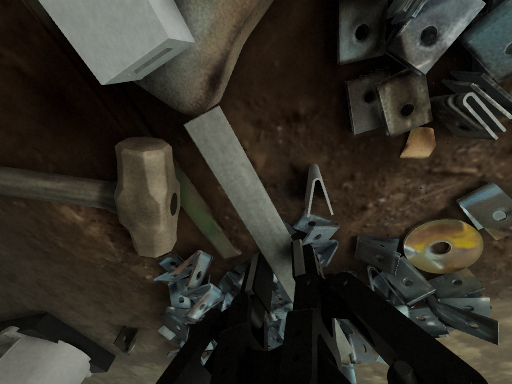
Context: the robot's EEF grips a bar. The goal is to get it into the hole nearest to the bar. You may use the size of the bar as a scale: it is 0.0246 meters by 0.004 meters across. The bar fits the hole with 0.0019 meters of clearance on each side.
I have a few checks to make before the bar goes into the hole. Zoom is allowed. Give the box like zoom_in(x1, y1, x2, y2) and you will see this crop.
zoom_in(0, 0, 300, 300)
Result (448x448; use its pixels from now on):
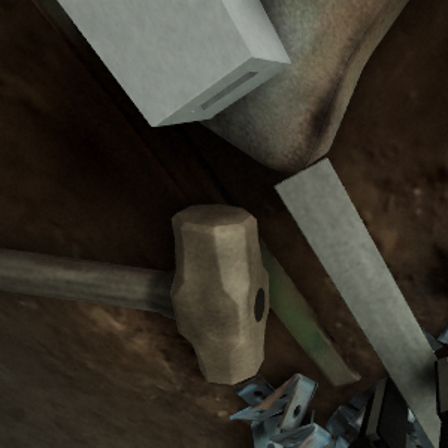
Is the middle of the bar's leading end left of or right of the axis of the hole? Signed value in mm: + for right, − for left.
10
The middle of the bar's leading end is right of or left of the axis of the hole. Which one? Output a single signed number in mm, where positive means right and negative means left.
10
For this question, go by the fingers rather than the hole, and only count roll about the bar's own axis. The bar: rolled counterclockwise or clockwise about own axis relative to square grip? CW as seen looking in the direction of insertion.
Clockwise
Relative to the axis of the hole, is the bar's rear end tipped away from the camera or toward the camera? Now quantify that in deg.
Toward, 10°
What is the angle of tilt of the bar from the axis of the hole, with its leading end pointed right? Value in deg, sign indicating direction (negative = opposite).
0
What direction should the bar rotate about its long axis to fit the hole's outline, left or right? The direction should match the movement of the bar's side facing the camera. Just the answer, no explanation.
Left
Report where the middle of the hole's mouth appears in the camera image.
(223, 92)
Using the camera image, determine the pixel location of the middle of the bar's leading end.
(300, 171)
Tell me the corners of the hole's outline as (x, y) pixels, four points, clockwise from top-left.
(189, 112), (248, 71), (259, 72), (202, 111)
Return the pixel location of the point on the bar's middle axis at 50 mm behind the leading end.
(361, 276)
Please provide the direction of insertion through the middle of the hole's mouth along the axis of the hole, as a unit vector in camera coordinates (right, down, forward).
[-0.43, -0.79, -0.44]
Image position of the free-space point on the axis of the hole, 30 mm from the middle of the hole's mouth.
(272, 171)
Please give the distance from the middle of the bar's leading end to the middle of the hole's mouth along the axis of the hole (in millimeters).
35 mm
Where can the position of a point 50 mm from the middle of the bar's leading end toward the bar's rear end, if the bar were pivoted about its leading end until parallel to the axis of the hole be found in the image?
(358, 271)
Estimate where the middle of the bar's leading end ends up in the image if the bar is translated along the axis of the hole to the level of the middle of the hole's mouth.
(247, 79)
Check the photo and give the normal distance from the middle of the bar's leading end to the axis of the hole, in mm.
10 mm
